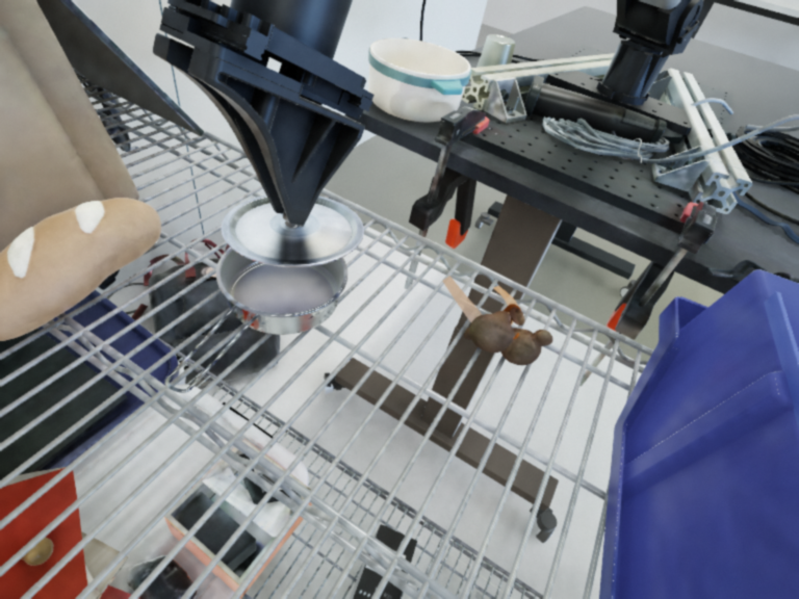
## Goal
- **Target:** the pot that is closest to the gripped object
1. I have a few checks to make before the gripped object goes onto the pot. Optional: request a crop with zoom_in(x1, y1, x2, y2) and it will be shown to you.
zoom_in(160, 130, 450, 420)
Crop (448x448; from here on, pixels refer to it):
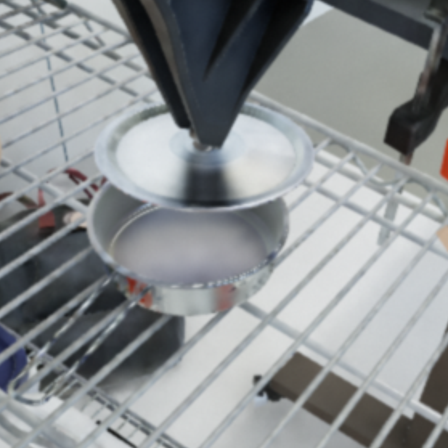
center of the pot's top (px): [191, 213]
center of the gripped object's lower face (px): [208, 153]
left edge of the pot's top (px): [85, 213]
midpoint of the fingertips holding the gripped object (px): [199, 137]
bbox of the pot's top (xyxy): [86, 153, 289, 287]
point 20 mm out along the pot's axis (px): [190, 182]
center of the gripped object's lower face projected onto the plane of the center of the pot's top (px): [208, 210]
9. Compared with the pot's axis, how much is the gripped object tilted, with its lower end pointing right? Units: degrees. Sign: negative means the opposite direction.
1
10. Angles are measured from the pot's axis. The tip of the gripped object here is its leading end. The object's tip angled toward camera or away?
toward
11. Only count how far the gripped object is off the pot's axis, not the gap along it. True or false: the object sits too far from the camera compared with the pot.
True
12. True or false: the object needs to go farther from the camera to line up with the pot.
False
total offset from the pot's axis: 9 mm
